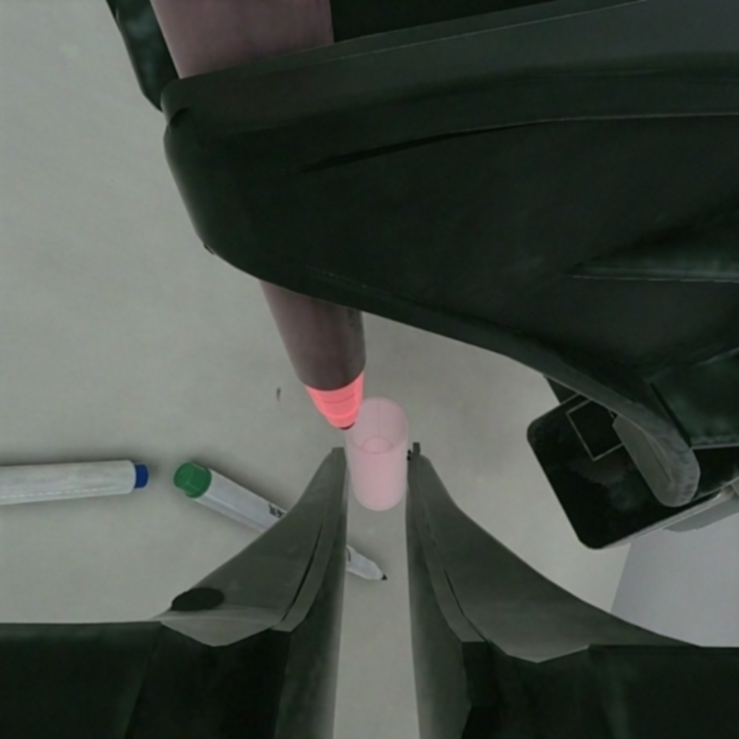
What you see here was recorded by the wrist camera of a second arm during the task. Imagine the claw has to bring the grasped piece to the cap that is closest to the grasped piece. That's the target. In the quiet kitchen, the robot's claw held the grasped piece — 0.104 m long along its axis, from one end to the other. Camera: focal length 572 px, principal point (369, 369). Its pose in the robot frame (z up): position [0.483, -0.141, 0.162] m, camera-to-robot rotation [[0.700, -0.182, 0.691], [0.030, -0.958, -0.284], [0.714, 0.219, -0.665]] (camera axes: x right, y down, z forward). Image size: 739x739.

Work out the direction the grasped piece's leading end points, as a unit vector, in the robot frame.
[0.56, -0.70, -0.45]
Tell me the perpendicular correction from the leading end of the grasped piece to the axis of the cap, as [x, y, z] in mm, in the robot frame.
[4.3, 1.1, 3.4]
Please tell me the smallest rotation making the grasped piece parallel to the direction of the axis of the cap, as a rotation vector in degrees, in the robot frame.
[1, 1, -1]
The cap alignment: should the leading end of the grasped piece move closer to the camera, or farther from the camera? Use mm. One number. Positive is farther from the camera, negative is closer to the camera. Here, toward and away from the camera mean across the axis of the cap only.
1
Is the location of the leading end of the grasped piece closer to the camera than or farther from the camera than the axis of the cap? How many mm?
Closer, 1 mm
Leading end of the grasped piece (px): (346, 425)
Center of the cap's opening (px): (376, 425)
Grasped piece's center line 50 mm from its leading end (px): (307, 257)
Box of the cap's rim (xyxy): [348, 400, 403, 451]
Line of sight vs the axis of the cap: 22°
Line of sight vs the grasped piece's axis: 23°
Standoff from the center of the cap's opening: 3 mm
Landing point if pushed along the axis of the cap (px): (348, 431)
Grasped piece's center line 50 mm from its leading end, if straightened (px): (318, 257)
